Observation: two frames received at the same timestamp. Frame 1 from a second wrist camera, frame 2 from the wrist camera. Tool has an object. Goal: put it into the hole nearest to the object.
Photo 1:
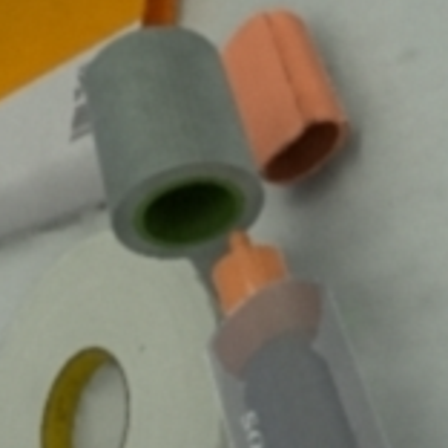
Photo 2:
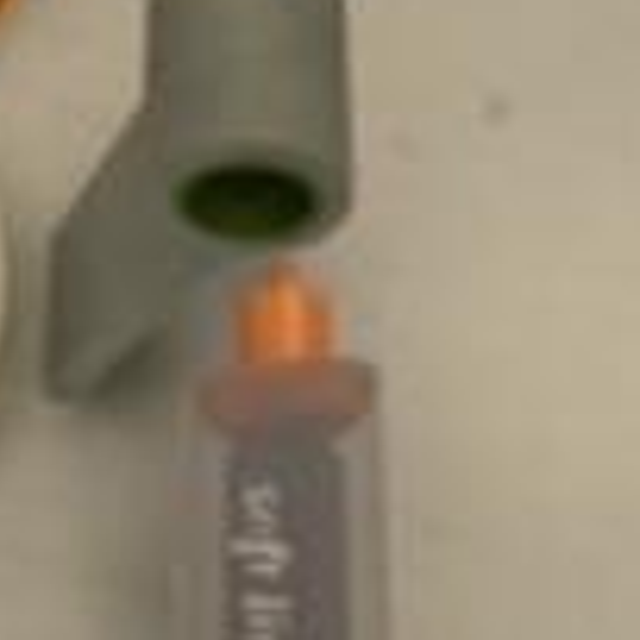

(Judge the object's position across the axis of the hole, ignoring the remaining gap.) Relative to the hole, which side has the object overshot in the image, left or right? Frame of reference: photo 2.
Right
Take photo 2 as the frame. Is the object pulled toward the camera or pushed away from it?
pushed
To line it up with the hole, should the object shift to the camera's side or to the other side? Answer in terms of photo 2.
the camera's side
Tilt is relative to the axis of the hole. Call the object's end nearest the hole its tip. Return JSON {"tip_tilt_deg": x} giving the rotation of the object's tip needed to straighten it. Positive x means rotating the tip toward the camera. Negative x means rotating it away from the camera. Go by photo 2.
{"tip_tilt_deg": -2}
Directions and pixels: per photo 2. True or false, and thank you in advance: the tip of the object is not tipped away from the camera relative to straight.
True
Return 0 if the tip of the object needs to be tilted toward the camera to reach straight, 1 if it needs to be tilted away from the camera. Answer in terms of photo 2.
1
